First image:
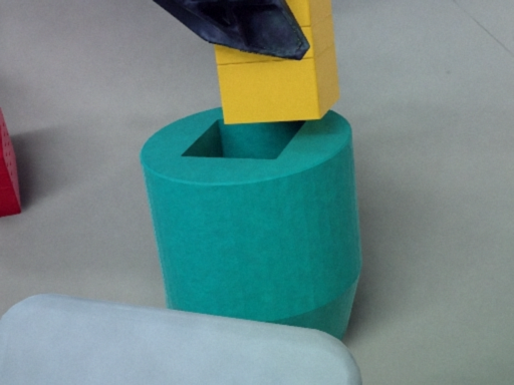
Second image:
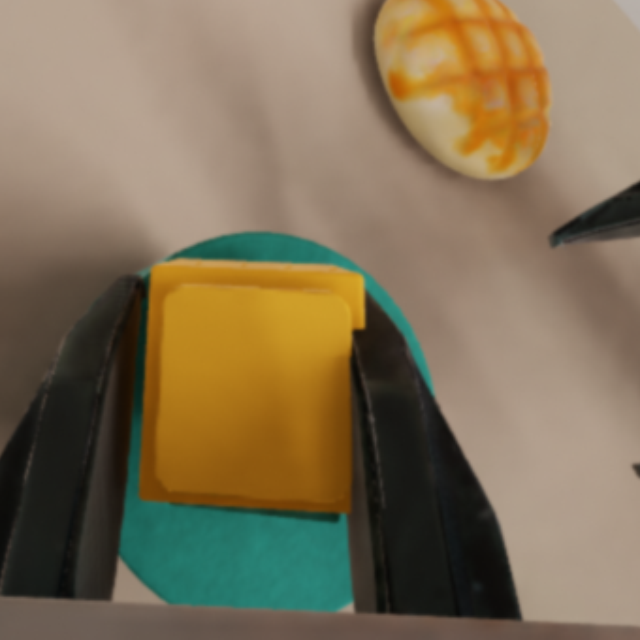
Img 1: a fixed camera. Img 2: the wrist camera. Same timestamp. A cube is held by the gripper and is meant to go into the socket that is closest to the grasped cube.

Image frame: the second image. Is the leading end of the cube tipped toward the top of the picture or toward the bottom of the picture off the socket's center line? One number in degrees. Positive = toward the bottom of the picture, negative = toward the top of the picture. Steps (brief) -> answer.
Leading end at (253, 347)
30 mm back along its center line: (253, 374)
If it were straight, that would be at (281, 367)
The difference has a component of 7.3 px toward the bottom of the picture
At about 7.02 px/mm, that's 7.3 / 7.02 = 1.0 mm
Its rear end leans asin(1.0 / 30) = 2° that way, so its leading end points toward the top of the picture
=> -2
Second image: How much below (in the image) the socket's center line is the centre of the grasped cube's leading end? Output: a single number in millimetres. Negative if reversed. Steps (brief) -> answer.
Leading end at (253, 347), socket at (262, 418)
Gap along the axis ≈ 8.3 mm
Pushed straight in, it lands at (247, 343)
Its miss has a component of 74.8 px toward the top of the picture
Scale that way ≈ 5.44 px/mm
Offset = 74.8 / 5.44 = 13.7 mm
=> -13.7
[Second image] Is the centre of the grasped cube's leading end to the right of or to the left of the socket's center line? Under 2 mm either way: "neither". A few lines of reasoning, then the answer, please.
Leading end at (253, 347), socket at (262, 418)
Gap along the axis ≈ 8.3 mm
Pushed straight in, it lands at (247, 343)
Its miss has a component of 13.6 px left
Scale that way ≈ 4.96 px/mm
Offset = 13.6 / 4.96 = 2.7 mm
=> Left
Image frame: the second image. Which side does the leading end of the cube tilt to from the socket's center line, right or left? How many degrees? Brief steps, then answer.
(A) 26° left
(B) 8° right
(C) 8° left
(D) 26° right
Leading end at (253, 347)
30 mm back along its center line: (253, 374)
If it were straight, that would be at (281, 367)
The difference has a component of 27.5 px left
At about 6.41 px/mm, that's 27.5 / 6.41 = 4.3 mm
Its rear end leans asin(4.3 / 30) = 8° that way, so its leading end points right
=> B
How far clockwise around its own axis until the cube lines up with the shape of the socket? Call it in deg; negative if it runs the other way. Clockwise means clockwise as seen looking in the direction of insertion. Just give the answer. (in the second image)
5
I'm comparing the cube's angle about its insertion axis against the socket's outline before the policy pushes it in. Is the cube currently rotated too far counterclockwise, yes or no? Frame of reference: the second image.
Yes.
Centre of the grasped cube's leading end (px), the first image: (284, 110)
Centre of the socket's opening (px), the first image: (245, 137)
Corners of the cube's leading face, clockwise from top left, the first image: (223, 124), (251, 103), (340, 97), (320, 119)
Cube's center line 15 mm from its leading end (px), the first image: (278, 65)
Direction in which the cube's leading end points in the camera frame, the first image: [0.12, 0.95, 0.28]
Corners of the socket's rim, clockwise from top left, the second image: (189, 319), (350, 338), (339, 523), (167, 504)
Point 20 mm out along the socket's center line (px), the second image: (280, 440)
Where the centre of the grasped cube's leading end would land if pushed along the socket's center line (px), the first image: (286, 133)
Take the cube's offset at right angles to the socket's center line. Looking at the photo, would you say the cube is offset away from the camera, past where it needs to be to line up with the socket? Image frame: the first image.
No
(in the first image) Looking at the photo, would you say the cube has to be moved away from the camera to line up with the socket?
Yes
